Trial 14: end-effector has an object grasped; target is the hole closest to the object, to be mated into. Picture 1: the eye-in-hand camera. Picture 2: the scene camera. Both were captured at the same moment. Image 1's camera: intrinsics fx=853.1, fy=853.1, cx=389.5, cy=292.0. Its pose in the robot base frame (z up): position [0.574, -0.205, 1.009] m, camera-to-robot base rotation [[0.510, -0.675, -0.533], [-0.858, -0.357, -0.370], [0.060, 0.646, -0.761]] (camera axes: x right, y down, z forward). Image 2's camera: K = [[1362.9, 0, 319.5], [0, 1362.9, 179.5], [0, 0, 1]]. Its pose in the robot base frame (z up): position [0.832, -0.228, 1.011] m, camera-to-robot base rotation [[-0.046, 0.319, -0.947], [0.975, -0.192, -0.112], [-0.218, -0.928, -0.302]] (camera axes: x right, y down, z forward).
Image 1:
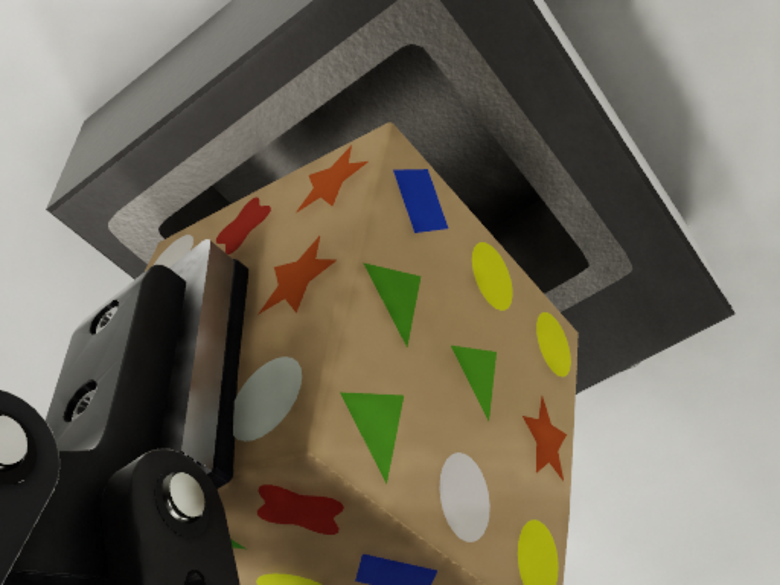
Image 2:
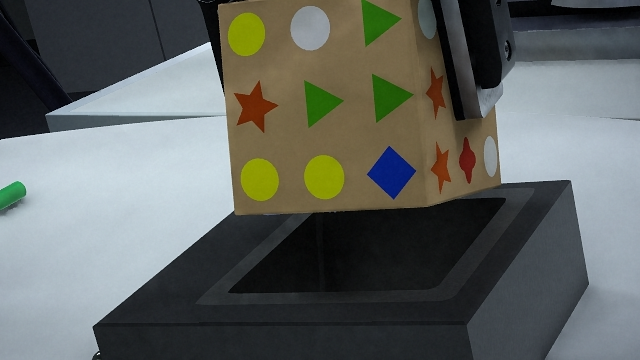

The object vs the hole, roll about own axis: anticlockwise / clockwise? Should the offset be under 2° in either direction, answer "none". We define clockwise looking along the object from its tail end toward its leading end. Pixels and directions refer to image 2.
none

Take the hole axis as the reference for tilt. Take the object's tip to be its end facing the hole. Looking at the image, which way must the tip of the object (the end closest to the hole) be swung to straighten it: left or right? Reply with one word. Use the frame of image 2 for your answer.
right

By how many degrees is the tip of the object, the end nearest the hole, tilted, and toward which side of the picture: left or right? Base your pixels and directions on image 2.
7° to the left

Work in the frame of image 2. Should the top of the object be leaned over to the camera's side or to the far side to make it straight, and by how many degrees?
To the camera's side, 15 degrees.

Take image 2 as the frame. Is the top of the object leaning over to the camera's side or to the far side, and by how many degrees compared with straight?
To the far side, 15 degrees.
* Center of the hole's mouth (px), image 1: (380, 248)
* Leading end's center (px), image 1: (367, 283)
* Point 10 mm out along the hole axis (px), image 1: (382, 282)
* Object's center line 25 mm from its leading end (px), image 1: (338, 403)
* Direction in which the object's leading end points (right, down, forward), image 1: [0.16, -0.76, 0.63]
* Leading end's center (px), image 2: (373, 203)
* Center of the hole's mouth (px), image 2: (371, 243)
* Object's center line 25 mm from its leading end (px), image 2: (364, 108)
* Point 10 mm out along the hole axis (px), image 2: (363, 209)
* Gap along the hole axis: 0.0107 m
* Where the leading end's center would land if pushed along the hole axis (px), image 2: (381, 240)
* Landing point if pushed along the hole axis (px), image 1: (364, 246)

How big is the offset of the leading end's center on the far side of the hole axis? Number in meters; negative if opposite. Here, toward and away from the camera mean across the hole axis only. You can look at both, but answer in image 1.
-0.0008

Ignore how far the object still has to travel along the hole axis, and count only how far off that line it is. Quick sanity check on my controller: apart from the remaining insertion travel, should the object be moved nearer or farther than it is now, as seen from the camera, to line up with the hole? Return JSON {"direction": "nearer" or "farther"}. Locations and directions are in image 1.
{"direction": "farther"}
